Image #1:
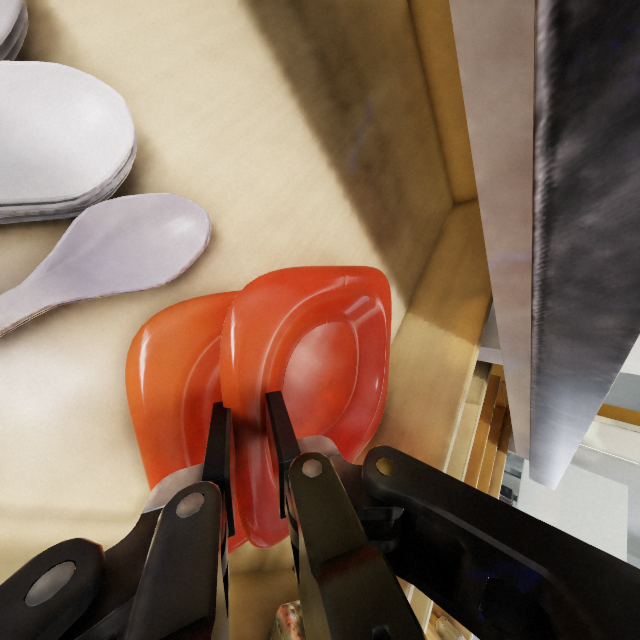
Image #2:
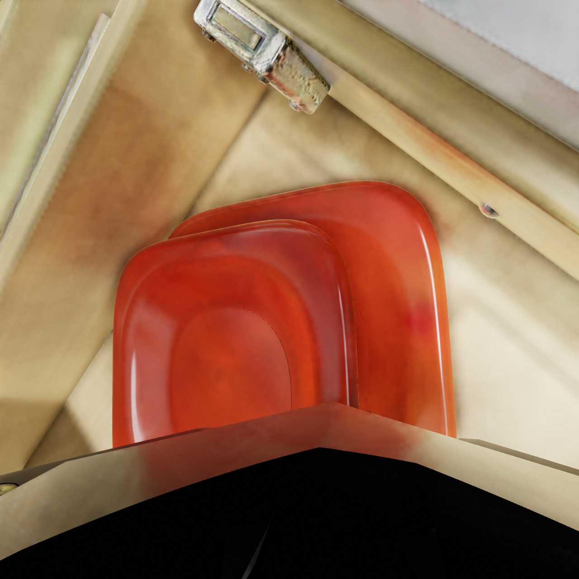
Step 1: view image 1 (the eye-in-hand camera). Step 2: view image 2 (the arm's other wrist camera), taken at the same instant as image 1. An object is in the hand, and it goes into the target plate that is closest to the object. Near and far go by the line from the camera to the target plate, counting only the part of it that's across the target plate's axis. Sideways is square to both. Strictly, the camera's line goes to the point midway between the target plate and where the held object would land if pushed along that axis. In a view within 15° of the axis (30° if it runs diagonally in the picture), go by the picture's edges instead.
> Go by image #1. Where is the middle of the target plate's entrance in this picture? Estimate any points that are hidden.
(292, 403)
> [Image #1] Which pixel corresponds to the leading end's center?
(325, 377)
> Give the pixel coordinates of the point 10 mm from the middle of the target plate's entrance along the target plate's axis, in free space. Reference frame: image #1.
(300, 408)
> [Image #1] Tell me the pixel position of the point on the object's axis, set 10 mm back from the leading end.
(337, 381)
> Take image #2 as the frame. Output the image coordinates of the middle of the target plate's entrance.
(276, 355)
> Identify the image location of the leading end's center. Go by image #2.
(226, 388)
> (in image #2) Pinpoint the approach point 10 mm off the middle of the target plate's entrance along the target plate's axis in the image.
(265, 358)
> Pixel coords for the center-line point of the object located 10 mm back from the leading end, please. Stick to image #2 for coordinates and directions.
(211, 391)
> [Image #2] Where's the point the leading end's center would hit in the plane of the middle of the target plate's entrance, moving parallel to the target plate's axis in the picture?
(240, 383)
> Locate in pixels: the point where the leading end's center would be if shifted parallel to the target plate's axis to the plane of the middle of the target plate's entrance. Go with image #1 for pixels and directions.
(314, 372)
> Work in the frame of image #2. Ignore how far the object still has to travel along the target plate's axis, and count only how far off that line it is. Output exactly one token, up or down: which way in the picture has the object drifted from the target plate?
down
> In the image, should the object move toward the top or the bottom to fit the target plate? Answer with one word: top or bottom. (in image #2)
top
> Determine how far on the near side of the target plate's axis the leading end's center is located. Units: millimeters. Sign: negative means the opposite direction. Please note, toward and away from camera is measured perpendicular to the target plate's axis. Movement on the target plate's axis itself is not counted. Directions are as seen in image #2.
-25.3
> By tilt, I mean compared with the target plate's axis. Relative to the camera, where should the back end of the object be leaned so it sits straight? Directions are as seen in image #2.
Toward the camera
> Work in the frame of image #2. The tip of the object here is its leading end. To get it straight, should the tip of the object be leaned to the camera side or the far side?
Lean it 5° to the far side.
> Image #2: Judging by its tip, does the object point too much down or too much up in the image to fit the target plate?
down
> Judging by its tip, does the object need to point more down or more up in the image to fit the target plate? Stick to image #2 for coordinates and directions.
up
